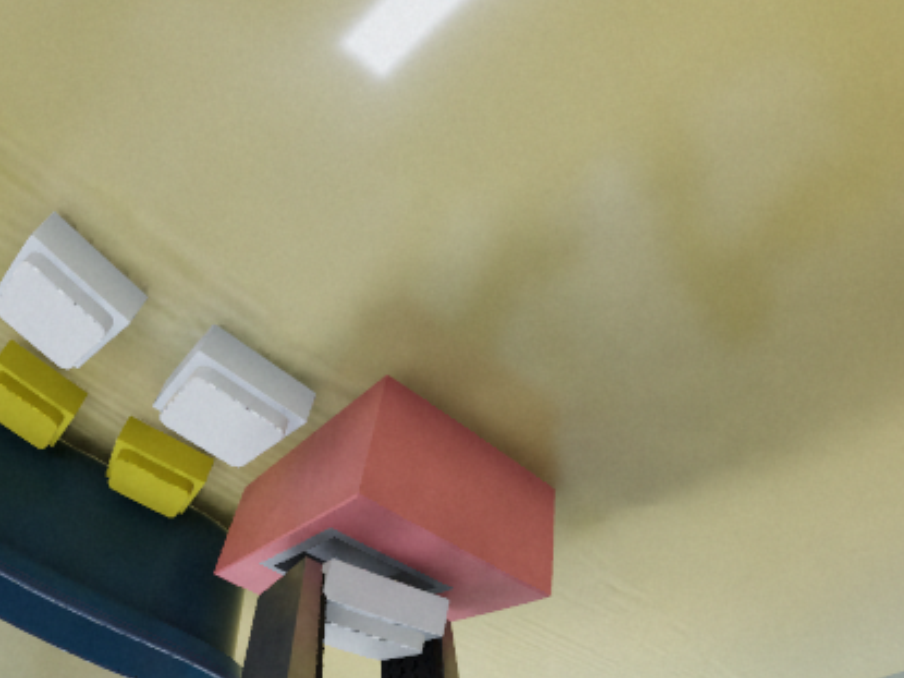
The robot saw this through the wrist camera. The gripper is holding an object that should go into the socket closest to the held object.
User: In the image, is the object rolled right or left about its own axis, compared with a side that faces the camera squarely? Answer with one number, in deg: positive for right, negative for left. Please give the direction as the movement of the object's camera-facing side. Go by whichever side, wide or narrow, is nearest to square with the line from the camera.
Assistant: 21

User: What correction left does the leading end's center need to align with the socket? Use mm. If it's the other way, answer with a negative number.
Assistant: 4.5

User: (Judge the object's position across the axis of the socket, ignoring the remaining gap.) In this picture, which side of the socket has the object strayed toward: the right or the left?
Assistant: It has strayed toward the right.

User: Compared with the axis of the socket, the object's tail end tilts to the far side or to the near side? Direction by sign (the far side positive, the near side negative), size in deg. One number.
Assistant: 4

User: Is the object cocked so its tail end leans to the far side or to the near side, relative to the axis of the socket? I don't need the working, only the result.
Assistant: Far side

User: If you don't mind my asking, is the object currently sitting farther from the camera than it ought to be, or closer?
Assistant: closer

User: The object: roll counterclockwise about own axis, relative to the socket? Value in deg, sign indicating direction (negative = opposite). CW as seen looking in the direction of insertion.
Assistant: 10

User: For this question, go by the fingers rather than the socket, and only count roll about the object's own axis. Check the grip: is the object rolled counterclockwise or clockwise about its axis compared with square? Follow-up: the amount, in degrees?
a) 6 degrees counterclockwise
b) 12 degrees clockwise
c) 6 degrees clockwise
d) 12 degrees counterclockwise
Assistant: d
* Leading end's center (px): x=366, y=591
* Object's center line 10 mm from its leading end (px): x=357, y=628
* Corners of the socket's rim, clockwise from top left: x=273, y=566, x=334, y=536, x=437, y=586, x=365, y=607
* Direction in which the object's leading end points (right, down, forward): [0.22, -0.82, 0.53]
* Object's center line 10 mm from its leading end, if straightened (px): x=358, y=627
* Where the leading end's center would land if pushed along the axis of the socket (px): x=370, y=575
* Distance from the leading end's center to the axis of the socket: 6.0 mm
